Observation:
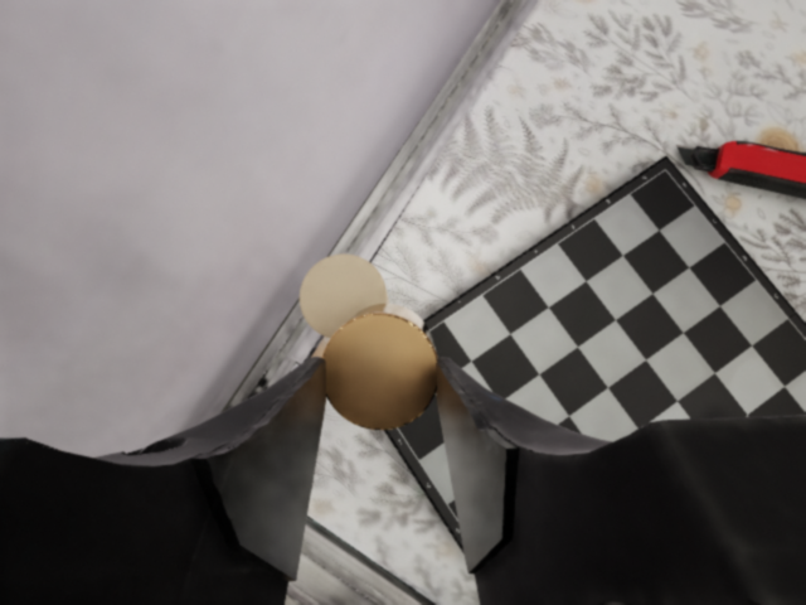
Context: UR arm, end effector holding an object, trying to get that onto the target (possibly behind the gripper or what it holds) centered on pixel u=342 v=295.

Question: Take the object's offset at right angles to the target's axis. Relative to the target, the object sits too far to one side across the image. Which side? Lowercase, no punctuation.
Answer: right

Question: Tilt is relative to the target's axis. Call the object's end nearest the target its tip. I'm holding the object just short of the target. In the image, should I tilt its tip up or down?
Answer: Down

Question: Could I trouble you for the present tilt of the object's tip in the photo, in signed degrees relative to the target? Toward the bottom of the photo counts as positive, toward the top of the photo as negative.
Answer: -14°

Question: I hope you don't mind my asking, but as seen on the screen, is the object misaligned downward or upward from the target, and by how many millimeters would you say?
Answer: Downward, 27.2 mm

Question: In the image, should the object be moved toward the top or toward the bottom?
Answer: Top
